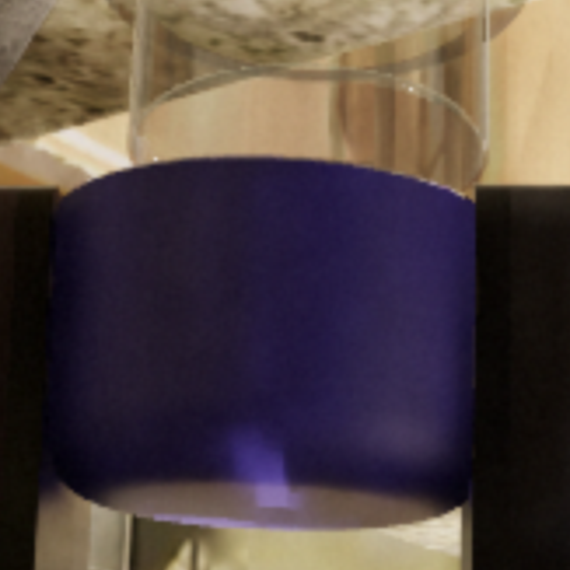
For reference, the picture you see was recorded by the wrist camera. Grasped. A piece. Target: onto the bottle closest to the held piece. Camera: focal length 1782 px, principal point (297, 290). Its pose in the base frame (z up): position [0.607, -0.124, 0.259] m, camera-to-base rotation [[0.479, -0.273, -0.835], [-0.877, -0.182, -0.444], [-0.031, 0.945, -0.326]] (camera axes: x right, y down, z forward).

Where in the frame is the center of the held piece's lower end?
(277, 225)

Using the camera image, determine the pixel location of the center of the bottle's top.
(306, 158)

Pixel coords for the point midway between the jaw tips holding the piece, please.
(272, 223)

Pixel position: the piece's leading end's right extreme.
(497, 235)

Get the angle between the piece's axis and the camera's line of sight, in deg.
73°

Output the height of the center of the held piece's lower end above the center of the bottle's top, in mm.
4.2 mm

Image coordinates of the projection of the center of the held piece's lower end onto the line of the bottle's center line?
(305, 213)

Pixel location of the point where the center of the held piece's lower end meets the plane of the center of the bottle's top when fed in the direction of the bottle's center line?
(279, 170)

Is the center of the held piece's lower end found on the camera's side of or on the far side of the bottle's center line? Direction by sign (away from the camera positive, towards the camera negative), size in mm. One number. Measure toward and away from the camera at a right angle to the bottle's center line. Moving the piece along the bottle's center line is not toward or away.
2.5

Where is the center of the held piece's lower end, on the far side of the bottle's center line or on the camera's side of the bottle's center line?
Far side

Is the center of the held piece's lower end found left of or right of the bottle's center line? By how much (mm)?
Left, 1.9 mm

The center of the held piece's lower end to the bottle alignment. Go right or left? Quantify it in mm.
Right, 1.9 mm

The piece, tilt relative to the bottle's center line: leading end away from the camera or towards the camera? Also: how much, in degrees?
Towards, 4°

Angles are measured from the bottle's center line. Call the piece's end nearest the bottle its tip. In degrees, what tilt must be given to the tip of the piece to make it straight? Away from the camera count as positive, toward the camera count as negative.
+4°

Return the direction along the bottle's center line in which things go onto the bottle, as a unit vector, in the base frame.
[0.00, 0.00, -1.00]

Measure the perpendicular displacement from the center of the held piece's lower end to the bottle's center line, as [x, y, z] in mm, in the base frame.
[3.1, -0.5, 0.0]

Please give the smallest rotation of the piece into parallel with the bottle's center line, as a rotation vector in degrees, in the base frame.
[-1, 4, 0]
